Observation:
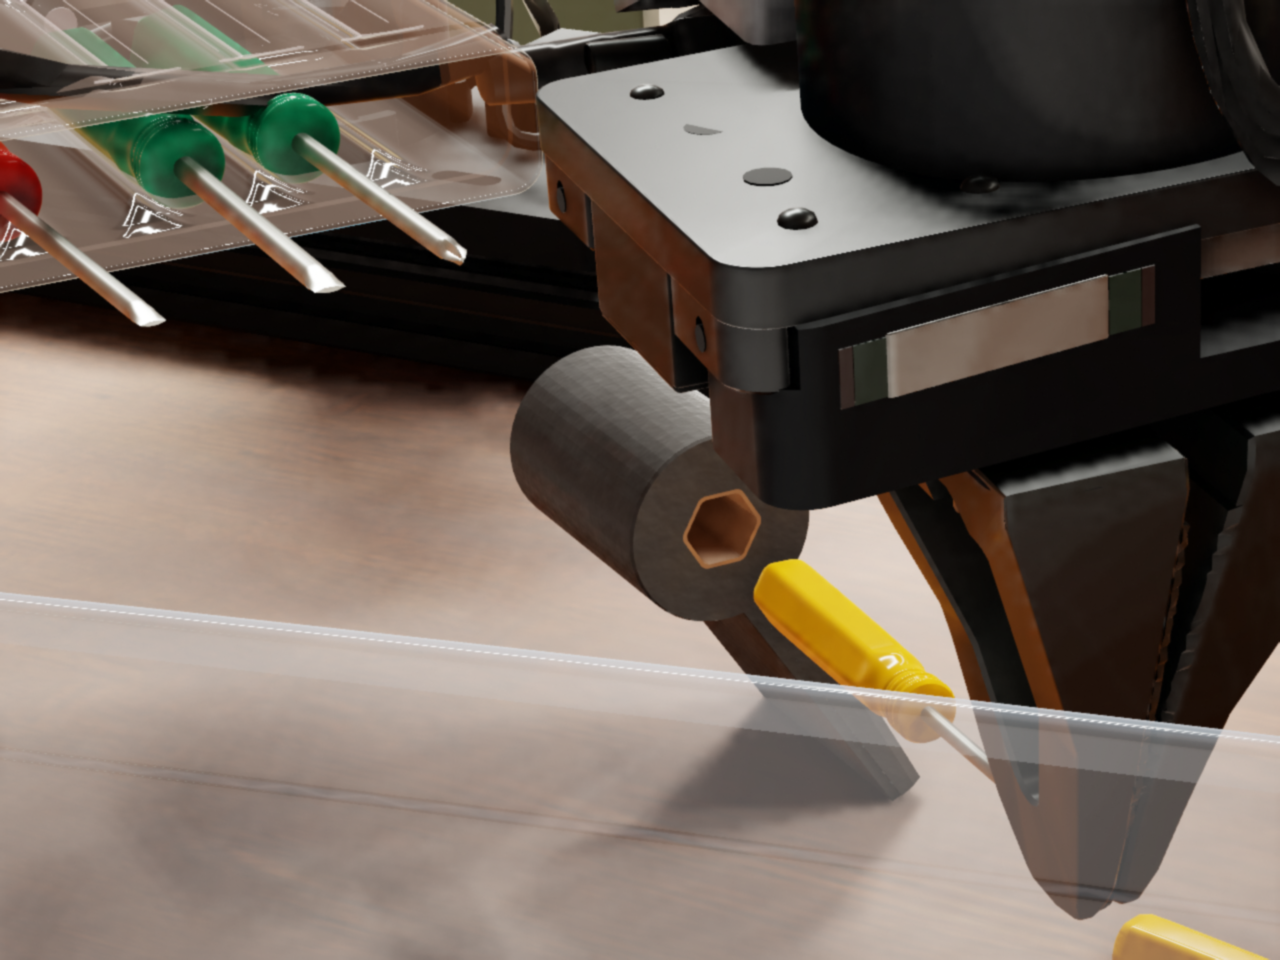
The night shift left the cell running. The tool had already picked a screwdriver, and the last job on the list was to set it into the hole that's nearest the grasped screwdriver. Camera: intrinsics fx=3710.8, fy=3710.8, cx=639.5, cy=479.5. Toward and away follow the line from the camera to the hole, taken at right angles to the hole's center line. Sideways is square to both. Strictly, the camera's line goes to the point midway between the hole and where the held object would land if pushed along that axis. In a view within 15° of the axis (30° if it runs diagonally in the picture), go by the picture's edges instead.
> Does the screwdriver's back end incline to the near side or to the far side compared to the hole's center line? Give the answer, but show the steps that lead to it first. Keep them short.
Leading end at (780,586)
30 mm back along its center line: (861,656)
If it were straight, that would be at (881,662)
The difference has a component of 19.4 px to the near side
At about 6.01 px/mm, that's 19.4 / 6.01 = 3.2 mm
Its back end leans asin(3.2 / 30) = 6° that way, so its leading end points to the far side
So: near side
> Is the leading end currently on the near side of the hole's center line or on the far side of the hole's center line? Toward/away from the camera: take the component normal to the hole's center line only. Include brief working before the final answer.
Leading end at (780,586), hole at (722,529)
Gap along the axis ≈ 17.4 mm
Pushed straight in, it lands at (725,544)
Its miss has a component of 12.1 px to the far side
Scale that way ≈ 5.75 px/mm
Offset = 12.1 / 5.75 = 2.1 mm
So: far side
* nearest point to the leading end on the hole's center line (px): (776,569)
